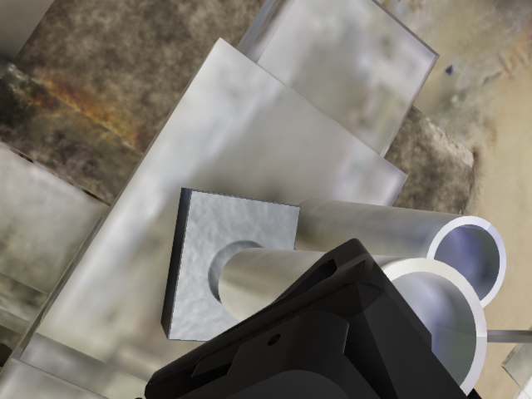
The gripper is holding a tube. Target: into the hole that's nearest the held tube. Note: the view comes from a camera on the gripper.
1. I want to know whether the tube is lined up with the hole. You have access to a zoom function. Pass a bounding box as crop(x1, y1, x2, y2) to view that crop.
crop(190, 220, 320, 350)
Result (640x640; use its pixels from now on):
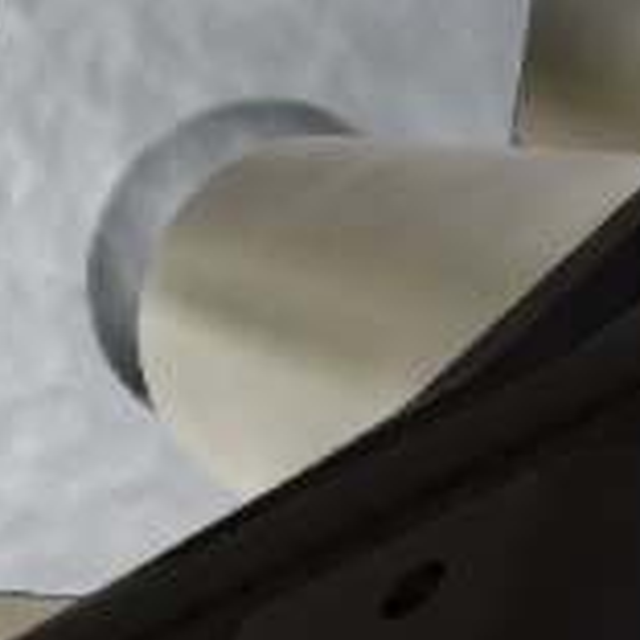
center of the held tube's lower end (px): [319, 321]
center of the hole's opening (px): [255, 268]
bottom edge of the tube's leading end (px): [326, 508]
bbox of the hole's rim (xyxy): [86, 96, 417, 439]
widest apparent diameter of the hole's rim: 349 px
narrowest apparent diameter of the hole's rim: 322 px
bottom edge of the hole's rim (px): [256, 438]
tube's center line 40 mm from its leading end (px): [425, 355]
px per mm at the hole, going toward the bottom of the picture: 7.3
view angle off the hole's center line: 20°
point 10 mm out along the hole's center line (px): [276, 283]
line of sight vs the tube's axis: 17°
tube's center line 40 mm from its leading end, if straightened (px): [431, 402]
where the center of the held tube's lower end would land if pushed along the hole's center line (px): [253, 273]

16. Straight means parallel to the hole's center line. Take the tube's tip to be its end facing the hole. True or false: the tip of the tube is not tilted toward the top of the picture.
True

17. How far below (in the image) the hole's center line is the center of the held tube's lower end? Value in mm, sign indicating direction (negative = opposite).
+0.7
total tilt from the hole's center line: 7°
